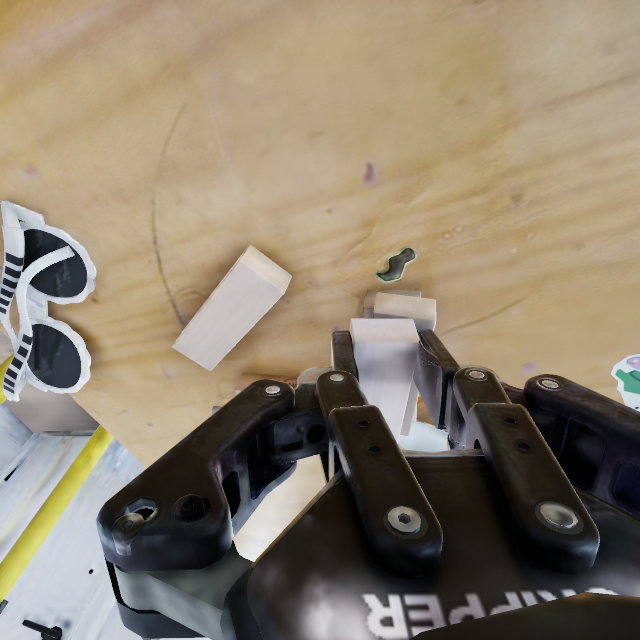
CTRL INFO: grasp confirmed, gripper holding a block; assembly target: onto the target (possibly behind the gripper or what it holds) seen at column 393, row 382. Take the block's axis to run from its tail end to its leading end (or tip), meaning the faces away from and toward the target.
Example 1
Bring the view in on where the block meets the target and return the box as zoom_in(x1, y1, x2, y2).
zoom_in(250, 250, 490, 490)
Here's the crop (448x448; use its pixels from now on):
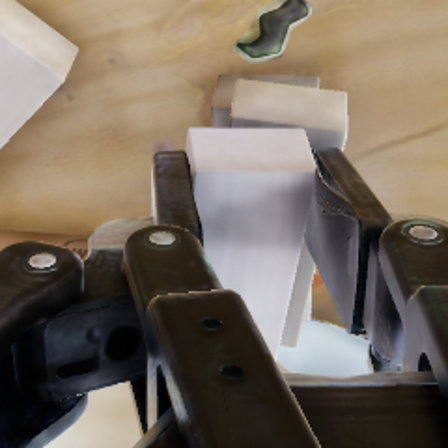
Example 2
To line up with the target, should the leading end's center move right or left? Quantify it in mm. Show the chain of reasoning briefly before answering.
Leading end at (227, 253), target at (267, 246)
Gap along the axis ≈ 4.4 mm
Pushed straight on, it lands at (229, 240)
Its miss has a component of 37.9 px left
Scale that way ≈ 4.23 px/mm
Offset = 37.9 / 4.23 = 9.0 mm
Final answer: Right, 9.0 mm
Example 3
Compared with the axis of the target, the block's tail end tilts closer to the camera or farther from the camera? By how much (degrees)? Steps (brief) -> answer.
If it were straight, the block would be seen about 48° from end-on
It's seen about 47° from end-on
Its tail end leans 48 - 47 = 1° closer to the camera, so its leading end points farther from the camera
Final answer: Closer, 1°
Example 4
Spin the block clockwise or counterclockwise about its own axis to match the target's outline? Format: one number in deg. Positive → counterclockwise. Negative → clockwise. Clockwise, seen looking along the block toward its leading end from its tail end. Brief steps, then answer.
Across its leading end, its midline runs from (176, 253) to (279, 253)
Matched to the target, that would run from (176, 254) to (279, 253)
So it's rolled about 1° clockwise
Final answer: 1
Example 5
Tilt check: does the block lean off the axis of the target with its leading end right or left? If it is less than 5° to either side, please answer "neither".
Left
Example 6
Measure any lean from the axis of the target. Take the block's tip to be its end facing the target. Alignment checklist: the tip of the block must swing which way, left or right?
right
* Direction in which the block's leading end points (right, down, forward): [-0.03, -0.61, 0.79]
